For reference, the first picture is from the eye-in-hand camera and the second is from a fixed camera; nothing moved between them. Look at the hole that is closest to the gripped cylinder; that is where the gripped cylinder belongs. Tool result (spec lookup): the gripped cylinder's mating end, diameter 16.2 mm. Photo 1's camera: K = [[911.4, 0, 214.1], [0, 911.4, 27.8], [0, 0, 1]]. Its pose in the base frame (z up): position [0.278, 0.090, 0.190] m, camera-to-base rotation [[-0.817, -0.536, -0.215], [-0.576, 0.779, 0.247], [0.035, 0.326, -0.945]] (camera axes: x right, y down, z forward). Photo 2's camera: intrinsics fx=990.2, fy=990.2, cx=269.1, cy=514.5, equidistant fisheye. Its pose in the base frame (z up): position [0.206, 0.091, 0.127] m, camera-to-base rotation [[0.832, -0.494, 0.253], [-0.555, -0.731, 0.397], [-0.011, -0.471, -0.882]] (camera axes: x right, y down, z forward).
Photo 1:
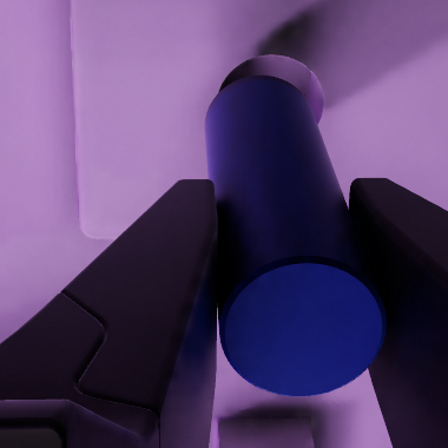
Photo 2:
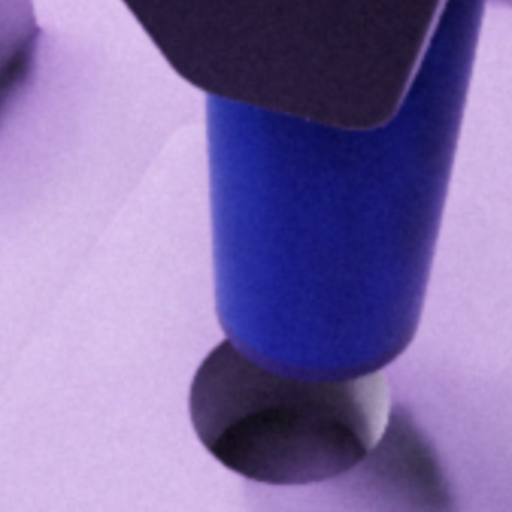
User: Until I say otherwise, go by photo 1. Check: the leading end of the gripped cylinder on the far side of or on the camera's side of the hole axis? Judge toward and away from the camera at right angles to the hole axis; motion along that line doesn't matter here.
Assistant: camera's side
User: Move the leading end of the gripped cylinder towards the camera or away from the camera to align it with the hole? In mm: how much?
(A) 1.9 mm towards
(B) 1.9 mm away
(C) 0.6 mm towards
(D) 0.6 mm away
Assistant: B
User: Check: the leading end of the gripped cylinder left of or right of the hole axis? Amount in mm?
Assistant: 2.3 mm left
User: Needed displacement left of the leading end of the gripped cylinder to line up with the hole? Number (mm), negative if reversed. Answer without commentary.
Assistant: -2.3
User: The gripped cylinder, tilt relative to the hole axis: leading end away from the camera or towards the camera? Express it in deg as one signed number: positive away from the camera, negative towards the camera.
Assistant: +1
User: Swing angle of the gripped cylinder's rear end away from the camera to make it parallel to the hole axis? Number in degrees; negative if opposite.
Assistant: +1
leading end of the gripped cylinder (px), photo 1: [259, 125]
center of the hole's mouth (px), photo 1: [270, 105]
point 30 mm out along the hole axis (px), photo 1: [292, 201]
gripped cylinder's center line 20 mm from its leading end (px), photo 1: [271, 189]
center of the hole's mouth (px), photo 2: [289, 397]
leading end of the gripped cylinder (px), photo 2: [318, 302]
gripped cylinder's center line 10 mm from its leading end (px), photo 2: [325, 210]
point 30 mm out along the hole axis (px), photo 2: [291, 119]
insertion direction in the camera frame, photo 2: [0.01, 0.47, 0.88]
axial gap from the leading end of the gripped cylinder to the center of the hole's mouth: 10.2 mm
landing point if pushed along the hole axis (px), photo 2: [314, 379]
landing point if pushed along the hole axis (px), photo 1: [253, 97]
